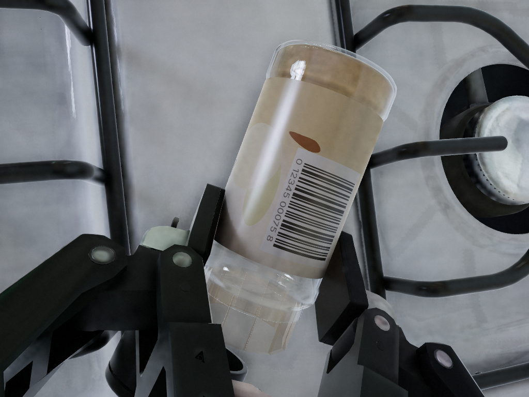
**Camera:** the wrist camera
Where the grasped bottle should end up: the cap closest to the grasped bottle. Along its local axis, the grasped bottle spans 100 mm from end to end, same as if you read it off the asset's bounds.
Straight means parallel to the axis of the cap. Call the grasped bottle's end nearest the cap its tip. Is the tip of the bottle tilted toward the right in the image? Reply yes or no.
yes
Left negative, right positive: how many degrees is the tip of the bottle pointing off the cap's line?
4°
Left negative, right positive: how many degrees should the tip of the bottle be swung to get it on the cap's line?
-4°
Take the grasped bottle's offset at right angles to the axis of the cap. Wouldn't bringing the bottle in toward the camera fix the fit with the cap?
Yes
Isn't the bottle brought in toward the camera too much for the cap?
No
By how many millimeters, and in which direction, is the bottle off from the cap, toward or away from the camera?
7.6 mm away from the camera
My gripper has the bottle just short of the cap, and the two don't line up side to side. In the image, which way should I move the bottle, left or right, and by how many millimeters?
Left, 12.9 mm
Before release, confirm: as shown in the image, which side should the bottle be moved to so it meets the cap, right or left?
Left
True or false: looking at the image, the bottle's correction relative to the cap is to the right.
False
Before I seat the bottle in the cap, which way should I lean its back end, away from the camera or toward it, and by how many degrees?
Away from the camera, by 13 degrees.
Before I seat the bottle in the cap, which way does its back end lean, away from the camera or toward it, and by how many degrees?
Toward the camera, by 13 degrees.
